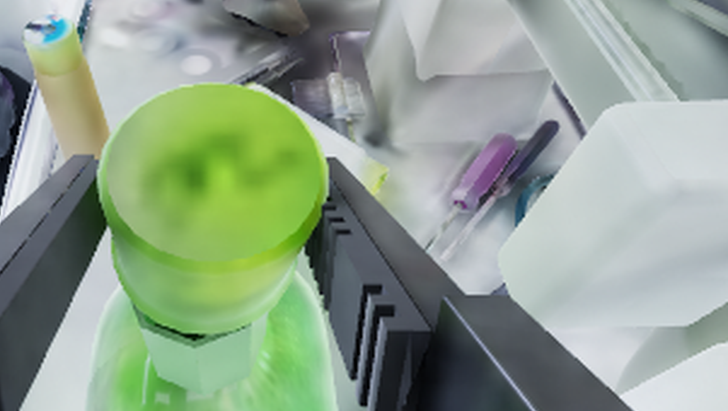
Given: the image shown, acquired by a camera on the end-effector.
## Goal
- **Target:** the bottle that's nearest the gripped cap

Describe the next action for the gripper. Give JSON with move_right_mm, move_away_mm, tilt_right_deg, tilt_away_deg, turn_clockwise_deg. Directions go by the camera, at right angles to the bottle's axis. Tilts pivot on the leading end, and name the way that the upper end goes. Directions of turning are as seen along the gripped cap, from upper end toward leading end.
{"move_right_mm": -2.4, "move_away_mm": -2.8, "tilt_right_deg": -1, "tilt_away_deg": 9, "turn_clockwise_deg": 0}
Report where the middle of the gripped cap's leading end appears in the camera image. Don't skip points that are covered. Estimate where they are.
(204, 244)
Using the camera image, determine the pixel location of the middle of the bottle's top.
(196, 277)
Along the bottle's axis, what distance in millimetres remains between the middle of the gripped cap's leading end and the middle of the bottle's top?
8.0 mm
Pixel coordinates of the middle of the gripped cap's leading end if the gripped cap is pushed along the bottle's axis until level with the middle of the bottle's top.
(206, 264)
